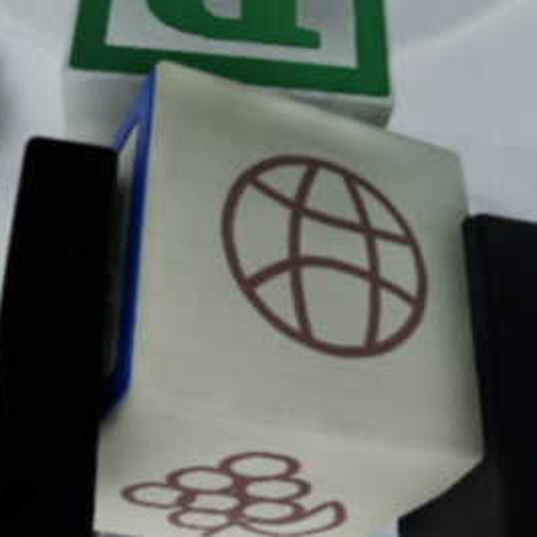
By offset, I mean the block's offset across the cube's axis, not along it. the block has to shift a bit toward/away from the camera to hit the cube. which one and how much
away, 1.9 mm

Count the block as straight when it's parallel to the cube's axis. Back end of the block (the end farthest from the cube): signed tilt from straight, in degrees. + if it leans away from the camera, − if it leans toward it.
-5.0°

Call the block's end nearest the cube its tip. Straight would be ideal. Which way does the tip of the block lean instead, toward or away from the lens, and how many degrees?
Away from the lens, 5.0°

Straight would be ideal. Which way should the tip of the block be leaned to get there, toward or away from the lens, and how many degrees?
Toward the lens, 5.0°

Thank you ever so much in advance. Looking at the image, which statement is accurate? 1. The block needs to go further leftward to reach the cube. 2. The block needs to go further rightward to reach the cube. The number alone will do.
1

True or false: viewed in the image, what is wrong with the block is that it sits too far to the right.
True

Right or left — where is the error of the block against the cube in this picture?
Right

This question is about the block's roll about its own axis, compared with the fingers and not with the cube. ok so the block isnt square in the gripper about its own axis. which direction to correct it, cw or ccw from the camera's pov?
ccw

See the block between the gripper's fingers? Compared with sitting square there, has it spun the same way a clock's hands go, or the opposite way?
It has spun the same way as a clock's hands, by 10.6°.

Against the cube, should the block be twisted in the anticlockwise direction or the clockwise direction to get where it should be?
anticlockwise
